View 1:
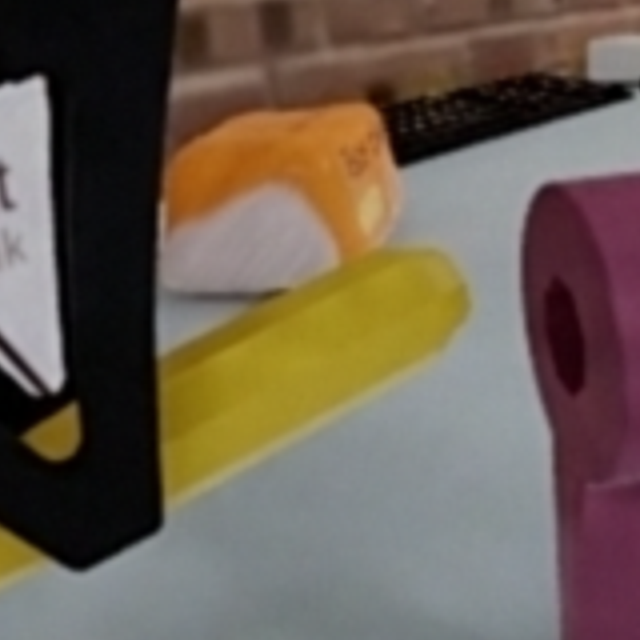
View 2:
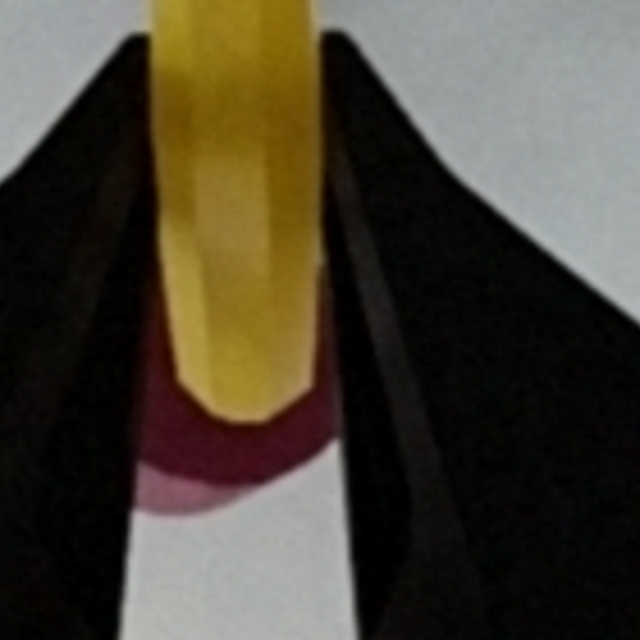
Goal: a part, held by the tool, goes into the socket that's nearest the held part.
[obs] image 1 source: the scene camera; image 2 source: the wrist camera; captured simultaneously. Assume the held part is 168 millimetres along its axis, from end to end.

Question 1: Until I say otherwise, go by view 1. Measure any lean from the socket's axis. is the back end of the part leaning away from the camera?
no
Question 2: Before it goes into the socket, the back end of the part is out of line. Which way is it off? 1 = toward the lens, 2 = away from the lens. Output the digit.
1
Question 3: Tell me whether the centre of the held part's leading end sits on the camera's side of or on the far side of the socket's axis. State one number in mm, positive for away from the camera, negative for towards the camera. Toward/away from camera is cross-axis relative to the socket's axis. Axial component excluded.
-4.4
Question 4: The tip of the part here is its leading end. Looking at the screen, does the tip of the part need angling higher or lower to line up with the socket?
Lower
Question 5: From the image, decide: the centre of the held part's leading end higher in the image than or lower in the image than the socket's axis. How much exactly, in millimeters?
Higher, 11.1 mm
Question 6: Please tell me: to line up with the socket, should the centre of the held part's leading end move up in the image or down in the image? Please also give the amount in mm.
Down, 11.1 mm
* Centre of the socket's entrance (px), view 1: (564, 336)
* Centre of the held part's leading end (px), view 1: (451, 282)
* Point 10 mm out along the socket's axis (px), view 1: (504, 346)
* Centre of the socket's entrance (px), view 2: (222, 346)
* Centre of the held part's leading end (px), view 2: (248, 387)
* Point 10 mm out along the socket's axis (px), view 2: (237, 330)
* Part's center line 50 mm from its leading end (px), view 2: (240, 183)
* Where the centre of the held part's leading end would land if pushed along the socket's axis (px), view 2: (220, 412)
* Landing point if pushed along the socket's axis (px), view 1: (561, 266)
